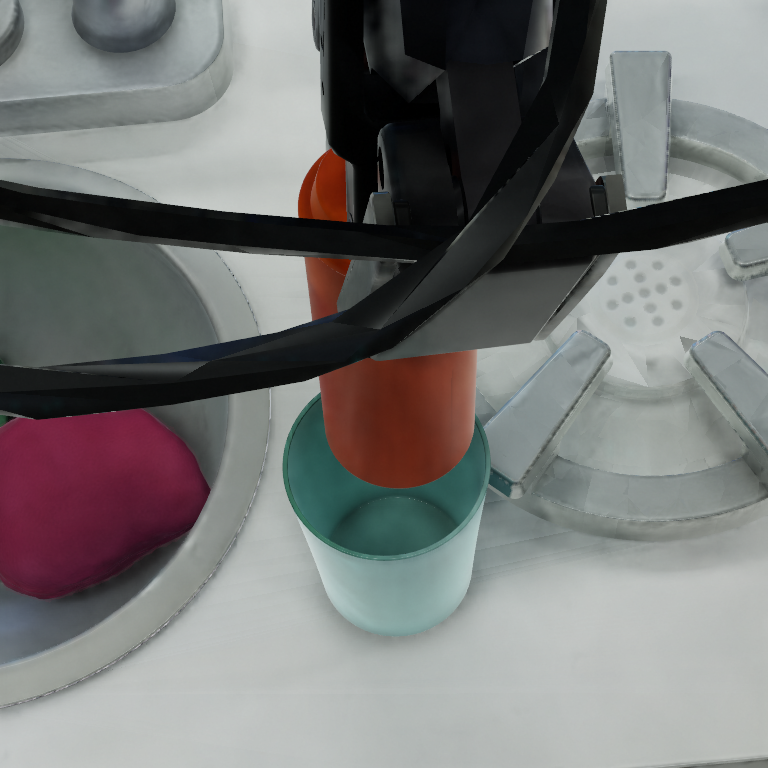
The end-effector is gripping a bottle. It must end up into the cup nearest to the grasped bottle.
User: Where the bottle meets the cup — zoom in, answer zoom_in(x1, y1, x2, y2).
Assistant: zoom_in(140, 240, 580, 680)
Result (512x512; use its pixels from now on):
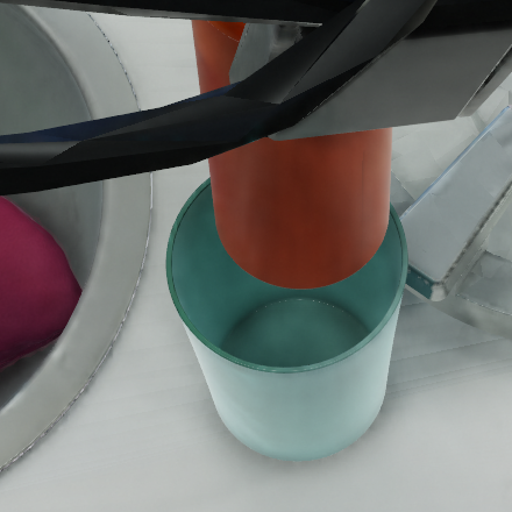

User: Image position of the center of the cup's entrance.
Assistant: (286, 258)

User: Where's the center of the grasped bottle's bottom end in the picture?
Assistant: (302, 215)

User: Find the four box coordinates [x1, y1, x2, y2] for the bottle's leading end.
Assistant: [215, 141, 388, 292]

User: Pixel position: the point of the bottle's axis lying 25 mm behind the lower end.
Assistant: (299, 148)

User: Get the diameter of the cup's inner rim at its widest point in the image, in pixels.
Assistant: 231 px

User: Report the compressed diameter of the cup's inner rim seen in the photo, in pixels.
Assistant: 210 px

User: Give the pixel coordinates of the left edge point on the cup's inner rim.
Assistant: (171, 268)

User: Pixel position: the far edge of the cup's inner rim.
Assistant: (277, 154)

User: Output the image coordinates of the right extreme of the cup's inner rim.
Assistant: (402, 248)

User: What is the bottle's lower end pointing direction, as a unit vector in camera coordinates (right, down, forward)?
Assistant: [0.03, 0.51, 0.86]

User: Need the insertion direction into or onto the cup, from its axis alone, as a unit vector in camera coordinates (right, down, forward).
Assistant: [0.04, 0.44, 0.90]

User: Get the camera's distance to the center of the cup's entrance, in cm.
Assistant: 41.3 cm

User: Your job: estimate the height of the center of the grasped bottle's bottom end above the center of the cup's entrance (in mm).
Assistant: 4.0 mm

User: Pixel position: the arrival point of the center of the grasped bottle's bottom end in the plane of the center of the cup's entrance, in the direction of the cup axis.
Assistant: (302, 224)

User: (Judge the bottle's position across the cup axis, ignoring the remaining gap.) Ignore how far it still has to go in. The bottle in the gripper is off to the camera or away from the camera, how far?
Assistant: Away from the camera, 7.0 mm.

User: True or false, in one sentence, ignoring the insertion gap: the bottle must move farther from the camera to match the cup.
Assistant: False, it must not move farther from the camera.

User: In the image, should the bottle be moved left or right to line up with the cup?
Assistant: Left

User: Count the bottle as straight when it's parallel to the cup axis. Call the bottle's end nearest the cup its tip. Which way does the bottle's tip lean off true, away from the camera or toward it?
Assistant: Toward
